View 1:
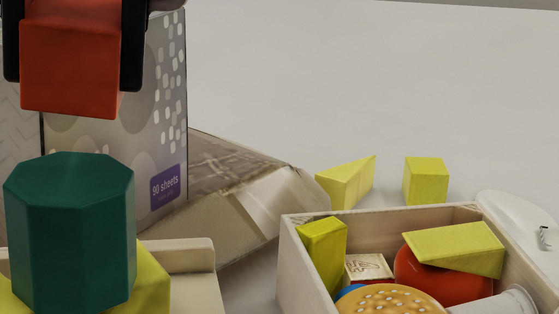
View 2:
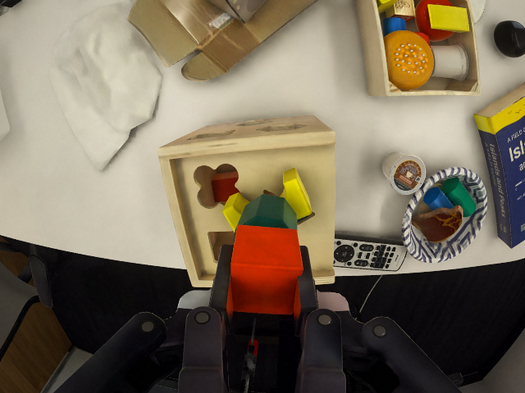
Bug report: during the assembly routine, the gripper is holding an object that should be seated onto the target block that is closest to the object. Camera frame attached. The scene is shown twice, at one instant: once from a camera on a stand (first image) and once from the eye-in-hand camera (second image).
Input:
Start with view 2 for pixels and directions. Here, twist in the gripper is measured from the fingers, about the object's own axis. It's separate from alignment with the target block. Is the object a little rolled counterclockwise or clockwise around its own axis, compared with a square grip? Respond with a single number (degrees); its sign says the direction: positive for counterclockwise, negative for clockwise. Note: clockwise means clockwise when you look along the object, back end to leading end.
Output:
-4

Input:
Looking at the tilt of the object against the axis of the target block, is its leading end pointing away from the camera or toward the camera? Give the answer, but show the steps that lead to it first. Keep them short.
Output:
If it were straight, the object would be seen about 34° from end-on
It's seen about 38° from end-on
Its back end leans 38 - 34 = 4° away from the camera, so its leading end points toward the camera
Final answer: Toward

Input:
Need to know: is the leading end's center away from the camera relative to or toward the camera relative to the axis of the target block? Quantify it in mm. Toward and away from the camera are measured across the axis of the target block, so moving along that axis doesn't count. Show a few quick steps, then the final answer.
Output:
View 2: leading end at (264, 250), target block at (264, 246)
View 1: leading end at (77, 94), target block at (69, 176)
Let g be the gap along the axis, d the offset away from view 2's camera, and s the offset to the right in view 2
s ≈ 0.5 mm
In view 2 it looks 2.0 mm out along the axis: 0.54 g + 0.84 d = 2.0
In view 1 it looks 25.6 mm out along the axis: 0.89 g - 0.44 d - 0.11 s = 25.6
Solving: g = 22.8 mm, d = -12.3 mm
Final answer: Toward, 12.3 mm
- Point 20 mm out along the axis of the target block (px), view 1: (66, 117)
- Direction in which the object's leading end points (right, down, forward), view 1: [-0.13, 0.86, 0.50]
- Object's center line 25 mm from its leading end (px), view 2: (264, 286)
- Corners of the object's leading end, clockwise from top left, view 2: (237, 223), (297, 228), (288, 274), (235, 270)
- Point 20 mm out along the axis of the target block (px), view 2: (261, 266)
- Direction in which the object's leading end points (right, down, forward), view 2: [0.02, -0.45, 0.89]
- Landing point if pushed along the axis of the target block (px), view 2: (267, 229)
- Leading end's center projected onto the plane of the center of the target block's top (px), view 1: (79, 159)

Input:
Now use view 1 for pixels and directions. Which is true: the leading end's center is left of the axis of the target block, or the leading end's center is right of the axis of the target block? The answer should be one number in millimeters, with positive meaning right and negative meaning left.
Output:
3.3

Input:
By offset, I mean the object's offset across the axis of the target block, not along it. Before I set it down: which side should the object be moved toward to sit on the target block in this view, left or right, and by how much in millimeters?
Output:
Left, 3.3 millimeters

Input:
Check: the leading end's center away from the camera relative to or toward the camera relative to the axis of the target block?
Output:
Away

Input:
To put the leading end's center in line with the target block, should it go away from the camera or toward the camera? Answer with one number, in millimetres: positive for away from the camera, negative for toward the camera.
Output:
-11.9
